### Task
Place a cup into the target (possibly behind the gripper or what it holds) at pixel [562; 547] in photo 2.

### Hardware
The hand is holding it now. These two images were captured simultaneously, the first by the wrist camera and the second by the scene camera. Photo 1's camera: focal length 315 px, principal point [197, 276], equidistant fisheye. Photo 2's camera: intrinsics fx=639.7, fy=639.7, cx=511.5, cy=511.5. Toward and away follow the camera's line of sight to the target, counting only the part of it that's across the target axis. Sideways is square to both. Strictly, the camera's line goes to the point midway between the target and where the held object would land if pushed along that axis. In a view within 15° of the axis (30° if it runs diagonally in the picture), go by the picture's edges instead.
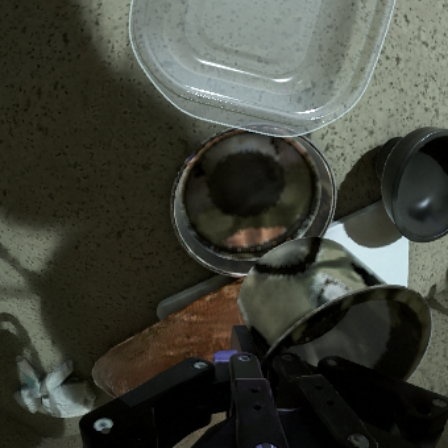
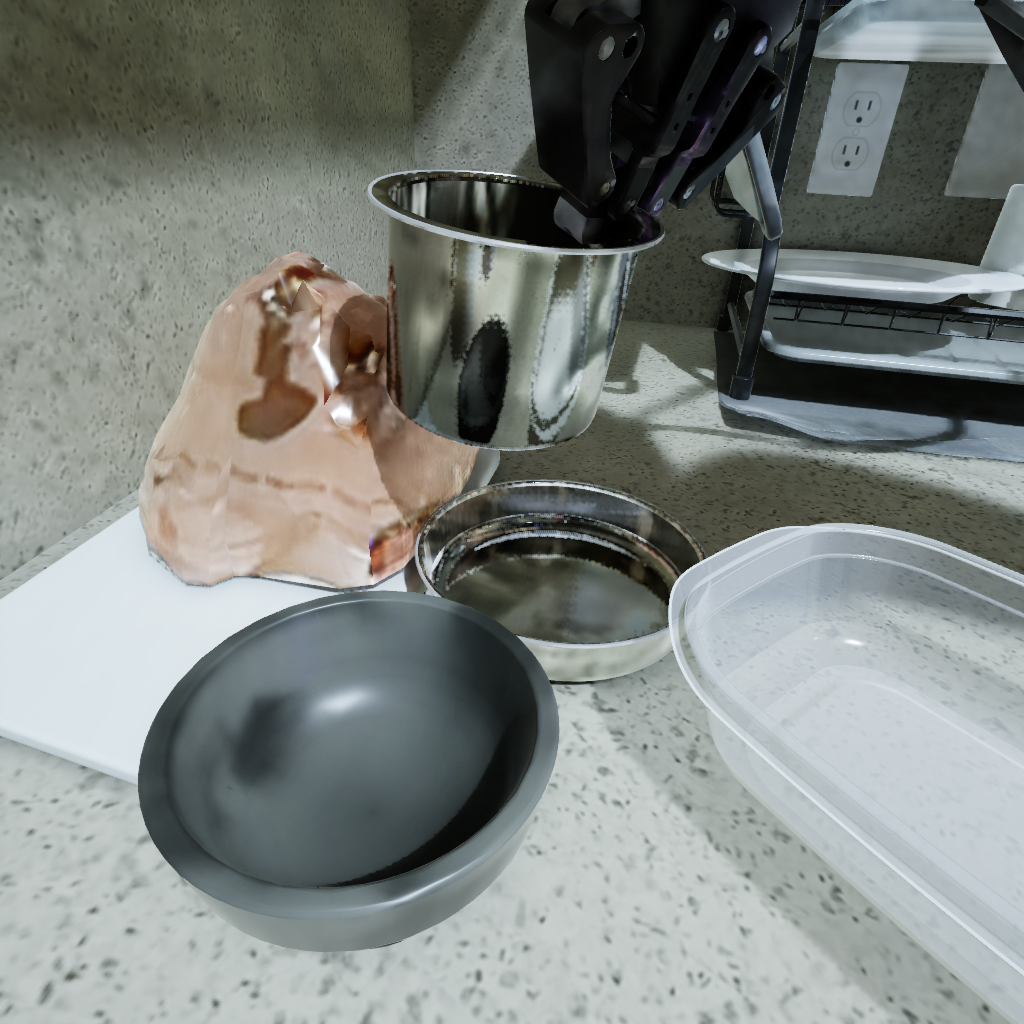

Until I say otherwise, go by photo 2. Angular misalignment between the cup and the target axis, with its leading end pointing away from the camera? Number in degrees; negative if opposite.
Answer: 6
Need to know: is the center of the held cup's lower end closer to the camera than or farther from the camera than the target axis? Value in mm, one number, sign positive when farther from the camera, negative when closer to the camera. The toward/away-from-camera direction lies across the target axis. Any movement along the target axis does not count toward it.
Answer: 4.3
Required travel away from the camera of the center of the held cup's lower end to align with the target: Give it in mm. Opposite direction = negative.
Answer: -4.3
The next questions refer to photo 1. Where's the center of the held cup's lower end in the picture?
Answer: [300, 295]
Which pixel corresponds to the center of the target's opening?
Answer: [257, 209]
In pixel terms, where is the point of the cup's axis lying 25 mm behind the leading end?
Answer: [314, 317]
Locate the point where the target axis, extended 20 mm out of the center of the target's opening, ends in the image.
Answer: [263, 220]
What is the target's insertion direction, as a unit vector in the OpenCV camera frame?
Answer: [-0.05, -0.61, 0.79]
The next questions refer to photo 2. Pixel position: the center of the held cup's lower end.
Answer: [492, 397]
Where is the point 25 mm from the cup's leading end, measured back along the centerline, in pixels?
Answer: [500, 340]
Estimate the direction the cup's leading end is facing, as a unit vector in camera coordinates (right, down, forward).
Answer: [-0.15, 0.79, 0.60]
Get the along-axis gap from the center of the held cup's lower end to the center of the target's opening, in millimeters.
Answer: 69.4
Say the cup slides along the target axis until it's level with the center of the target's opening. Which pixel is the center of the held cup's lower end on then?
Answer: [488, 537]
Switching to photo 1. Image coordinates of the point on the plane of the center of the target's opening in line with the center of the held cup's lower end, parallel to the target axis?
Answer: [274, 241]
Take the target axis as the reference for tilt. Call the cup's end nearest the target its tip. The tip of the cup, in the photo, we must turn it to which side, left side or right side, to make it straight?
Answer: right
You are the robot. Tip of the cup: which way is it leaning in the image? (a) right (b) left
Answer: b
